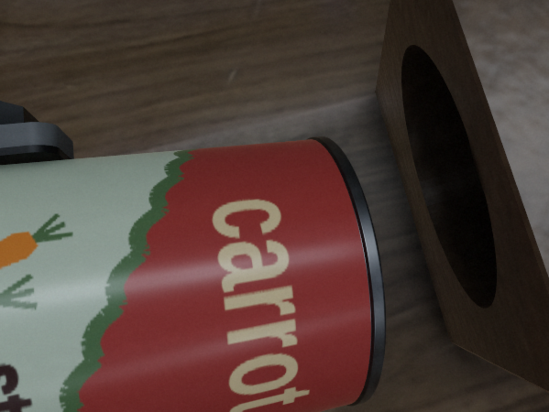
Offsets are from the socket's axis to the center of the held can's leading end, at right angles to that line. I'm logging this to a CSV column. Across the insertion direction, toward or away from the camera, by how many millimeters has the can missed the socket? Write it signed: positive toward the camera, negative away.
-5.1
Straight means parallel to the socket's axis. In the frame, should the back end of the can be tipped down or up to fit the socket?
down
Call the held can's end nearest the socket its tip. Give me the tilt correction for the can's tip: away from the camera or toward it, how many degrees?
Toward the camera, 17°
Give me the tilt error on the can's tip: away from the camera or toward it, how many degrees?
Away from the camera, 17°
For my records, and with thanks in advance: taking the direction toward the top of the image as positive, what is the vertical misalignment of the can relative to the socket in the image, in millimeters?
-14.5 mm
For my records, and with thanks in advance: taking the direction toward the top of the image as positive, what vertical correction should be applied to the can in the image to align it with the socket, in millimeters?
+14.5 mm
